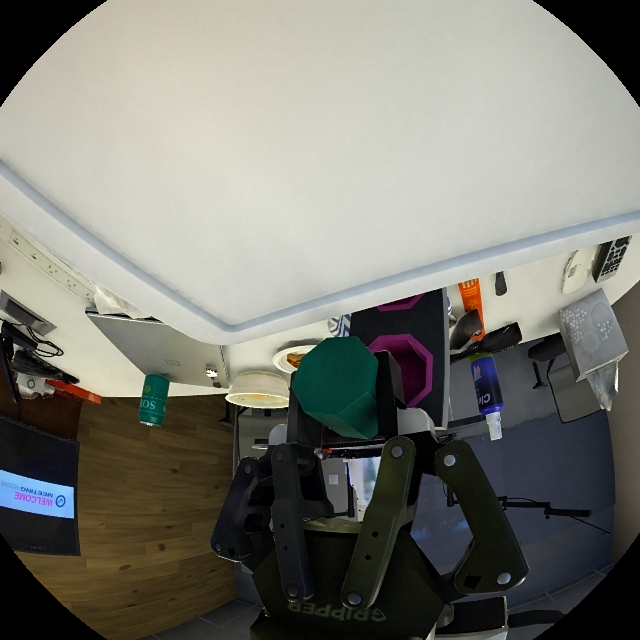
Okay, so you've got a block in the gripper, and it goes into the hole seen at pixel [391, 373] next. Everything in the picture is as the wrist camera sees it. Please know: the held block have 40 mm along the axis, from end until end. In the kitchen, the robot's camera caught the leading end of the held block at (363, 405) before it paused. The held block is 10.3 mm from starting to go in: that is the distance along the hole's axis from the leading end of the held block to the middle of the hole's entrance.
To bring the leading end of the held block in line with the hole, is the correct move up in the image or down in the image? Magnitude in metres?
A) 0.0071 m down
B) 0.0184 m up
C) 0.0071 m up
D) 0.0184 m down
B
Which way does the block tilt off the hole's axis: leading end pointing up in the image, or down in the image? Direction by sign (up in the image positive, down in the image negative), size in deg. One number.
-12
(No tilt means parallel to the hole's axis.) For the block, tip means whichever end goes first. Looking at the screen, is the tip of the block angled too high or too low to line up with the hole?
Too low
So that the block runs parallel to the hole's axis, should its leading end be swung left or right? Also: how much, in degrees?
Right, 2°
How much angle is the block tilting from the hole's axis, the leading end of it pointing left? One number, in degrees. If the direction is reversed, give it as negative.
2
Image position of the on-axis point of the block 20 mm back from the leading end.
(348, 390)
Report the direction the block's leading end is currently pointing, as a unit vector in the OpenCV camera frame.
[0.47, 0.60, 0.65]
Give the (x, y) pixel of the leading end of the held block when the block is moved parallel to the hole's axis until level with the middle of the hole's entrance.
(369, 407)
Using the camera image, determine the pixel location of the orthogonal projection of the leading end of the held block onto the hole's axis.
(386, 368)
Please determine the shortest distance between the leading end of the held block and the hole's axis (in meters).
0.0236 m
